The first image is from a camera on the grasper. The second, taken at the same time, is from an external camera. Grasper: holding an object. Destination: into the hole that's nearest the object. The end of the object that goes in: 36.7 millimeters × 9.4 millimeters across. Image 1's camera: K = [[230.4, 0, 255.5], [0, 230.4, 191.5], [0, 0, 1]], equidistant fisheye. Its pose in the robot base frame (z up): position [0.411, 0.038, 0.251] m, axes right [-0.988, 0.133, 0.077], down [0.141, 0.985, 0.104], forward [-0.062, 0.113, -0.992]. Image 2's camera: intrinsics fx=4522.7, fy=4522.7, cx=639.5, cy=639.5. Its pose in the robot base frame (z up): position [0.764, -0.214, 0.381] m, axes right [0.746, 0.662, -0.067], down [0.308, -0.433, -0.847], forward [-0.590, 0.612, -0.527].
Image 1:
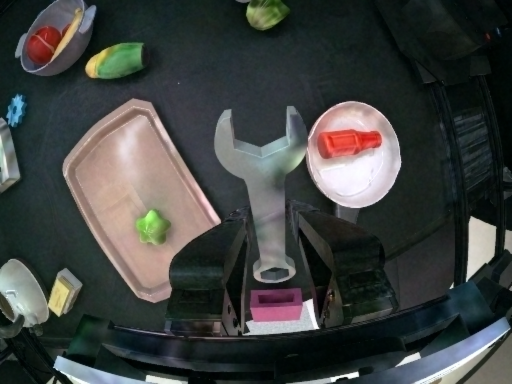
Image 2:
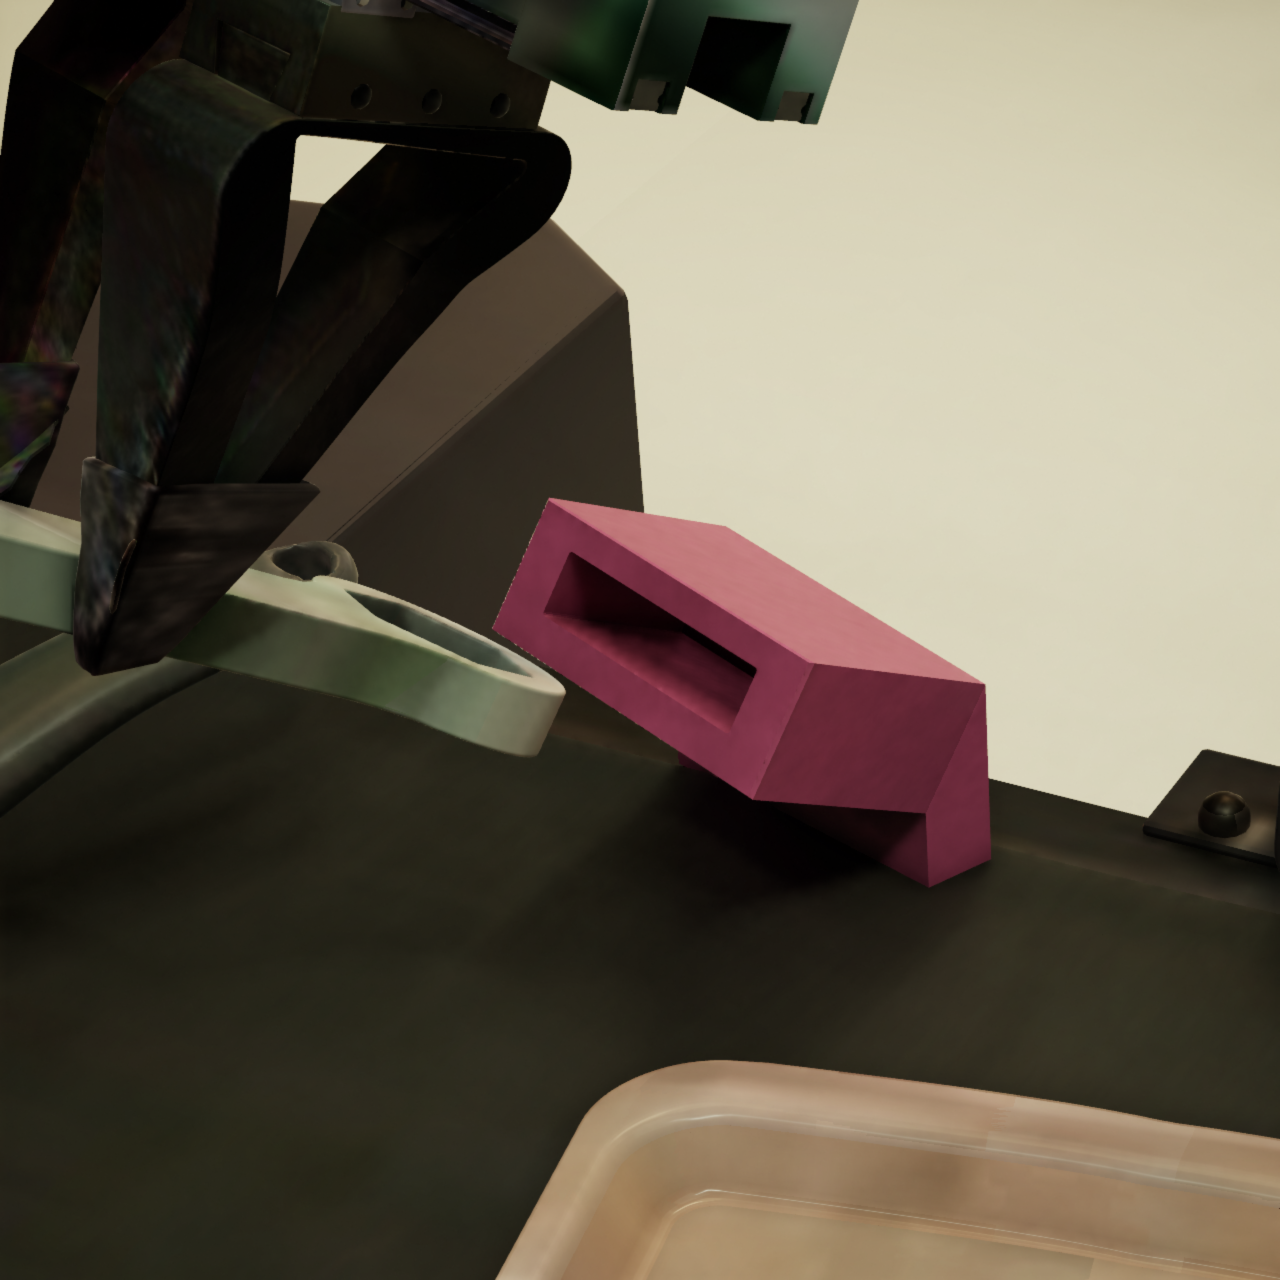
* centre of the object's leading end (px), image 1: (275, 278)
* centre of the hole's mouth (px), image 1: (276, 298)
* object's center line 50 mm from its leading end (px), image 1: (272, 251)
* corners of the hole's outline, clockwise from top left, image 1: (258, 294), (294, 293), (294, 301), (257, 303)
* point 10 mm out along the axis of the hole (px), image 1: (276, 294)
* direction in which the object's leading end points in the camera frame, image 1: [0.10, 0.72, 0.69]
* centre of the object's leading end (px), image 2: (503, 685)
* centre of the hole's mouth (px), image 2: (648, 641)
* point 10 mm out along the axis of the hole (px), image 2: (604, 635)
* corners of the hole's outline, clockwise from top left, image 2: (570, 550), (757, 668), (728, 734), (542, 614)
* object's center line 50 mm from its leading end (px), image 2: (279, 627)
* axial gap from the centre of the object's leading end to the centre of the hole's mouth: 28 mm
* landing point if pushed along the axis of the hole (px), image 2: (627, 698)
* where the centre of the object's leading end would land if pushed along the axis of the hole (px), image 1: (275, 291)
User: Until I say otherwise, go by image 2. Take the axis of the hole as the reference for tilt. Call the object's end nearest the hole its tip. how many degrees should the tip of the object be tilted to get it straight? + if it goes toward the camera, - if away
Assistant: +4°
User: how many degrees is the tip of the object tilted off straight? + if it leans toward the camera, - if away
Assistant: -4°
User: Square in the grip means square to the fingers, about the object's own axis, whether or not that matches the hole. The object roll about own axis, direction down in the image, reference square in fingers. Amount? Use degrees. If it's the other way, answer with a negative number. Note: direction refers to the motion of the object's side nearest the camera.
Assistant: -1
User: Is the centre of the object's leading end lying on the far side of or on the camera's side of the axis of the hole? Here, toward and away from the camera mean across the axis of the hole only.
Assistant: far side
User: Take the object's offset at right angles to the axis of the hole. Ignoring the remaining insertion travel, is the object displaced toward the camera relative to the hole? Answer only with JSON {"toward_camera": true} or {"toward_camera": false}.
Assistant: {"toward_camera": false}
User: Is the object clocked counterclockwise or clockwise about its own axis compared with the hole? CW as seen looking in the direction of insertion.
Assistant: counterclockwise
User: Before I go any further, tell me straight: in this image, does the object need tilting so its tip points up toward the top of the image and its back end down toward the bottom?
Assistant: Yes
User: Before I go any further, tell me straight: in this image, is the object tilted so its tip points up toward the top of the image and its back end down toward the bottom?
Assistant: No
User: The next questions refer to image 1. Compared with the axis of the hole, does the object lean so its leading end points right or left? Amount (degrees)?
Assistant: right, 1°
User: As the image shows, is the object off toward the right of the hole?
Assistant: No
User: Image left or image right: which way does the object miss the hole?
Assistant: Image left
